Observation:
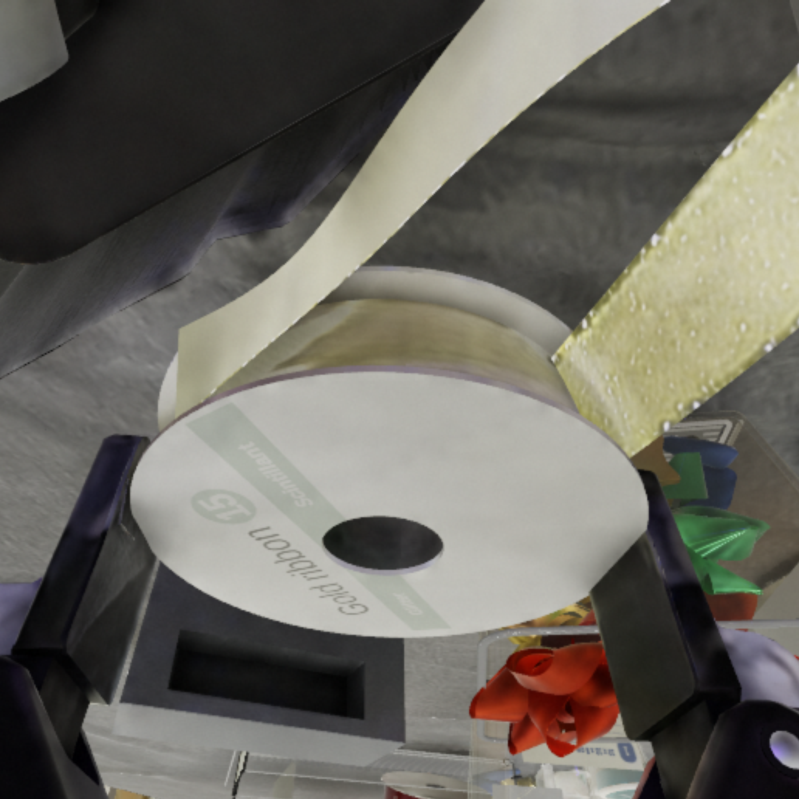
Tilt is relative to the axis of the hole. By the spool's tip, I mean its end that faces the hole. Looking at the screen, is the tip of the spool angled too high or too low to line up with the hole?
Too high

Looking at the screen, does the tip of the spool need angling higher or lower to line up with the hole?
Lower

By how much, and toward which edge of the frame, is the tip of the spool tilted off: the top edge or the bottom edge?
2° toward the top edge

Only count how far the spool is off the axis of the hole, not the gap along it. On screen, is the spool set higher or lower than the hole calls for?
lower

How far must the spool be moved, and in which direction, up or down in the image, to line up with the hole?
9.4 mm up

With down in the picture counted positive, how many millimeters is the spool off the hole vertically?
9.4 mm

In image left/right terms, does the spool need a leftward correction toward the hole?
No
